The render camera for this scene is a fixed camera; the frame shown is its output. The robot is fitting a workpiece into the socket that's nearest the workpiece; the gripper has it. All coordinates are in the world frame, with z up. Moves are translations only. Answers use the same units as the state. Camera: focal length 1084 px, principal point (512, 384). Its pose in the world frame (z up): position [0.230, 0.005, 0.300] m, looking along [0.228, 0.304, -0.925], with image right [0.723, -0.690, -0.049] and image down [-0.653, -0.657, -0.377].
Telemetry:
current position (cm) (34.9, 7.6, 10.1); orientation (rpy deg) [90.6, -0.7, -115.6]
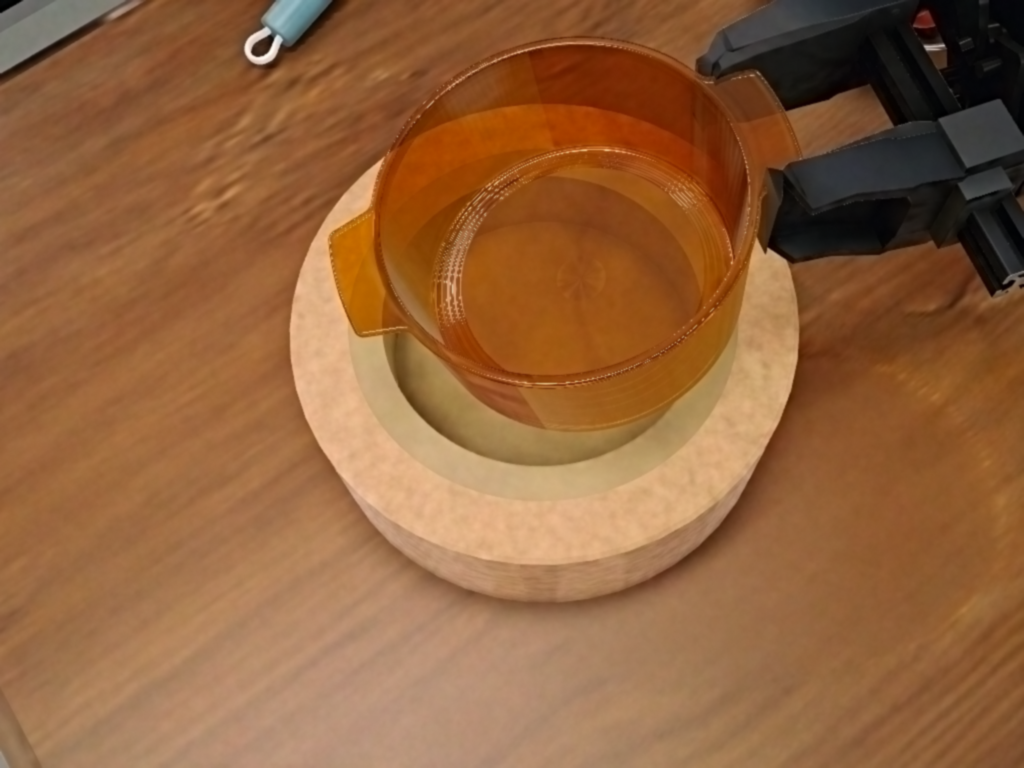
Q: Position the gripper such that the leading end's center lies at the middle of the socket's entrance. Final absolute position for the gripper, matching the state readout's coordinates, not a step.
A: (34.1, 8.2, 8.7)

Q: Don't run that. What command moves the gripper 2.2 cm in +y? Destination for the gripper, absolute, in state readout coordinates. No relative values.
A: (34.9, 9.8, 10.1)
